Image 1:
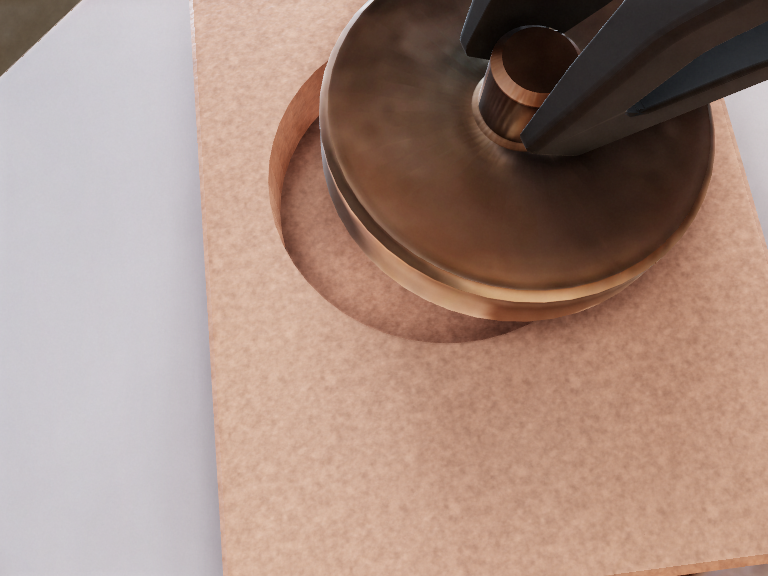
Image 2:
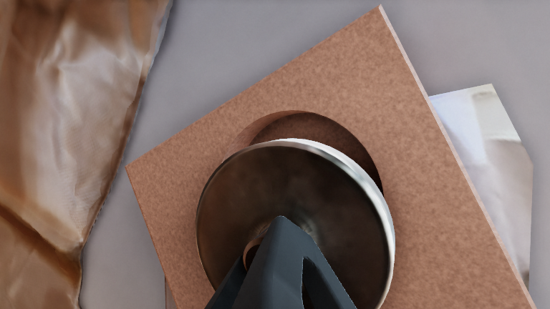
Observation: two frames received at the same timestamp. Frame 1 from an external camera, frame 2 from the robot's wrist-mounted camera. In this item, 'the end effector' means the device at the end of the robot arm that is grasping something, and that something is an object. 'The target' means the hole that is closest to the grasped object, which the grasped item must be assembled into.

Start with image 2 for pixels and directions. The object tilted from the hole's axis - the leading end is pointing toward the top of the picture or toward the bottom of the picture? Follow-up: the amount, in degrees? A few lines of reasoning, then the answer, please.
Leading end at (294, 232)
10 mm back along its center line: (285, 242)
If it were straight, that would be at (283, 240)
The difference has a component of 1.4 px toward the bottom of the picture
At about 2.9 px/mm, that's 1.4 / 2.9 = 0.5 mm
Its back end leans asin(0.5 / 10) = 3° that way, so its leading end points toward the top of the picture
So: up, 3 degrees
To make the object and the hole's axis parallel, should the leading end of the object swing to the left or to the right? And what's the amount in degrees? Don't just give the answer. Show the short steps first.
Leading end at (294, 232)
10 mm back along its center line: (285, 242)
If it were straight, that would be at (283, 240)
The difference has a component of 1.4 px to the right
At about 2.76 px/mm, that's 1.4 / 2.76 = 0.5 mm
Its back end leans asin(0.5 / 10) = 3° that way, so its leading end points to the left
So: right, 3 degrees
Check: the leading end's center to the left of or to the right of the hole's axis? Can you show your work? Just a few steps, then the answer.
Leading end at (294, 232), hole at (291, 199)
Gap along the axis ≈ 7.9 mm
Pushed straight in, it lands at (302, 226)
Its miss has a component of 11.3 px to the right
Scale that way ≈ 2.41 px/mm
Offset = 11.3 / 2.41 = 4.7 mm
So: right
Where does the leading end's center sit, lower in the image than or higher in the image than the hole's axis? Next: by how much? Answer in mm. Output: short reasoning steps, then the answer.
Leading end at (294, 232), hole at (291, 199)
Gap along the axis ≈ 7.9 mm
Pushed straight in, it lands at (302, 226)
Its miss has a component of 25.6 px toward the bottom of the picture
Scale that way ≈ 2.52 px/mm
Offset = 25.6 / 2.52 = 10.2 mm
So: lower, 10.2 mm
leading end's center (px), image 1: (503, 147)
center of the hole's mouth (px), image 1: (442, 172)
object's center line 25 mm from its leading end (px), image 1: (536, 69)
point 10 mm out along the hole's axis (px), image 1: (446, 148)
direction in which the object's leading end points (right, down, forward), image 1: [-0.05, 0.31, 0.95]
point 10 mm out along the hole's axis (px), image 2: (280, 204)
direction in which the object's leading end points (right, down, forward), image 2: [0.38, -0.11, 0.92]
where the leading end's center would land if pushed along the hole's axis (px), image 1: (498, 166)
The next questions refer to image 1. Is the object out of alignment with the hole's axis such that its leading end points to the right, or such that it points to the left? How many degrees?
left, 3 degrees
